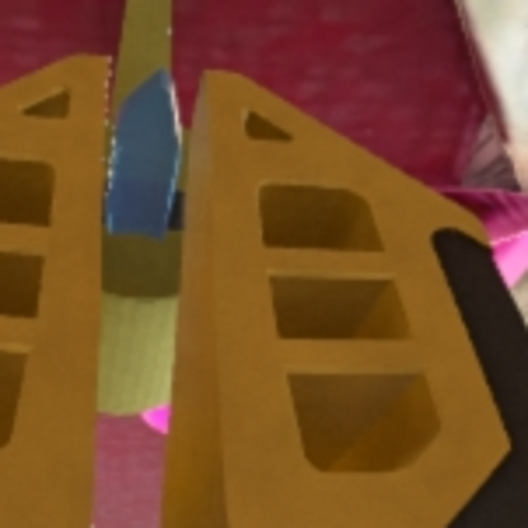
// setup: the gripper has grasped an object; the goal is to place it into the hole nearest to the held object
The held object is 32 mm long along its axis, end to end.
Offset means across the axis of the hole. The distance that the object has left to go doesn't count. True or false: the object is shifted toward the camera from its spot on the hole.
True
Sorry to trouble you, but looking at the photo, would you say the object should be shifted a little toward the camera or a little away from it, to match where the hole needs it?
away
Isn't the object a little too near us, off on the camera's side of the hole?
Yes
